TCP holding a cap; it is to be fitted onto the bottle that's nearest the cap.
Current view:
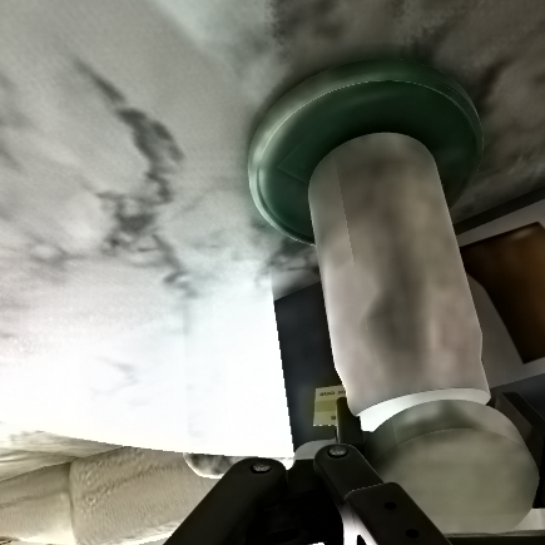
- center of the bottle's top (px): [419, 412]
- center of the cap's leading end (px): [439, 466]
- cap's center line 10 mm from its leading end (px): [446, 491]
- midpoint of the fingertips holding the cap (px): [424, 417]
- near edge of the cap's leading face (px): [422, 402]
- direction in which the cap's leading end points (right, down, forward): [-0.02, -0.55, 0.84]
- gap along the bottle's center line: 17.6 mm
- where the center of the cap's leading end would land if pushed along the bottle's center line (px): [427, 410]

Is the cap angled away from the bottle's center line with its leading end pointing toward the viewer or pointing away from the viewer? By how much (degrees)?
away, 37.7 degrees

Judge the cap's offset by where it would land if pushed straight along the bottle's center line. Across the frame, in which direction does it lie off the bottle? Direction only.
right

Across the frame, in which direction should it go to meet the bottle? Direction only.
left

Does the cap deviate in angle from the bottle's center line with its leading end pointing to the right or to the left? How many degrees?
left, 2.8 degrees

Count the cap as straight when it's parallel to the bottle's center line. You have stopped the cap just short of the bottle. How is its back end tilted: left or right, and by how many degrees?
Right, 2.8°
